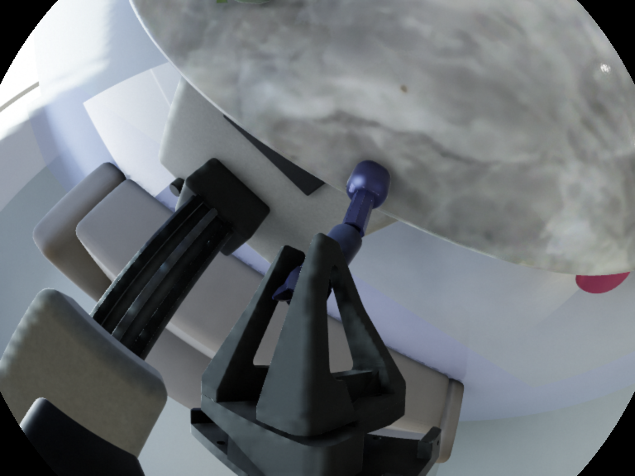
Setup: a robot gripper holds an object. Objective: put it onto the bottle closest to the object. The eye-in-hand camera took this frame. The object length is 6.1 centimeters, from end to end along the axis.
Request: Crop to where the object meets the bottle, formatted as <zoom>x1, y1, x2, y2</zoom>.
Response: <zoom>300, 170, 400, 270</zoom>
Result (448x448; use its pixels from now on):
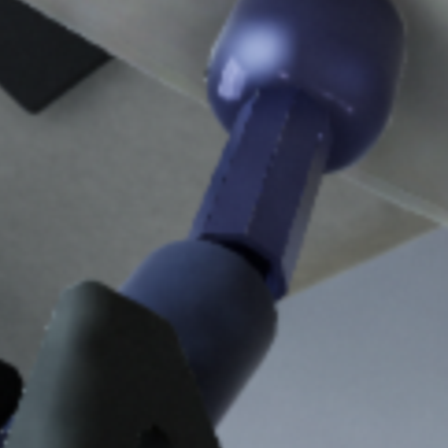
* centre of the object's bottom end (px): (205,307)
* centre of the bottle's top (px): (232,275)
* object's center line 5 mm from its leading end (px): (190,327)
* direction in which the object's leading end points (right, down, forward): [0.47, -0.49, 0.74]
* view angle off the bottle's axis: 46°
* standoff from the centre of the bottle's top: 9.8 mm
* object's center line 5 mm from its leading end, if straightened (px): (194,334)
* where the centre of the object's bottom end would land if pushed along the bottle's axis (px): (224,259)
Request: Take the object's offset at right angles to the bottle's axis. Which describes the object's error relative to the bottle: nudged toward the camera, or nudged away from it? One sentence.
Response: It's nudged toward the camera.
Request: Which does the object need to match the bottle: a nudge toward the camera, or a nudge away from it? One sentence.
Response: It needs a nudge away from the camera.
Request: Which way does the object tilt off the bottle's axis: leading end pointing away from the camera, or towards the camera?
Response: away
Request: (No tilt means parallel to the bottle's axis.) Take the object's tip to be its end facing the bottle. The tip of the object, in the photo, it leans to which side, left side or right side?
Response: right
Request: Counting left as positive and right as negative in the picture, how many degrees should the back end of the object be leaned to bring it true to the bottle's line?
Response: -9°
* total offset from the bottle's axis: 3.0 mm
